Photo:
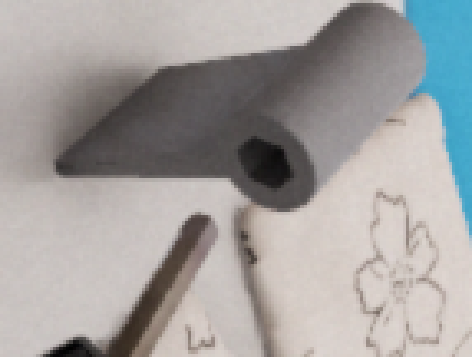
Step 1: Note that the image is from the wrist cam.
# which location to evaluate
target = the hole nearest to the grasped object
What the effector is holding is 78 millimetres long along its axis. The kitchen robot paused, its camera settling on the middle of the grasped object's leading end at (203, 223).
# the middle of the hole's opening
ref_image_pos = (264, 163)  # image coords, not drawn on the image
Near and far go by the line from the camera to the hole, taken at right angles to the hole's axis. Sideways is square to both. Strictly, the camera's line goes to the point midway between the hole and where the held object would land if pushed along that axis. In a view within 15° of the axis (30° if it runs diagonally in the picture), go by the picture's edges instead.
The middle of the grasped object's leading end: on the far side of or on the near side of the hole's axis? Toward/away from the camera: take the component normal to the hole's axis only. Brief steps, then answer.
Leading end at (203, 223), hole at (264, 163)
Gap along the axis ≈ 20.5 mm
Pushed straight in, it lands at (268, 158)
Its miss has a component of 6.2 px to the near side
Scale that way ≈ 3.73 px/mm
Offset = 6.2 / 3.73 = 1.7 mm
Answer: near side

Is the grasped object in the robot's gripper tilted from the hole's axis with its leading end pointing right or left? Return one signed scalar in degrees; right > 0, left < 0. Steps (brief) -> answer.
Leading end at (203, 223)
20 mm back along its center line: (155, 306)
If it were straight, that would be at (134, 292)
The difference has a component of 24.2 px right
At about 6.1 px/mm, that's 24.2 / 6.1 = 4.0 mm
Its tail end leans asin(4.0 / 20) = 12° that way, so its leading end points left
Answer: -12
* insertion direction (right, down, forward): [0.62, -0.61, 0.49]
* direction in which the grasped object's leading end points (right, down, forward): [0.45, -0.73, 0.52]
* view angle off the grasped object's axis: 51°
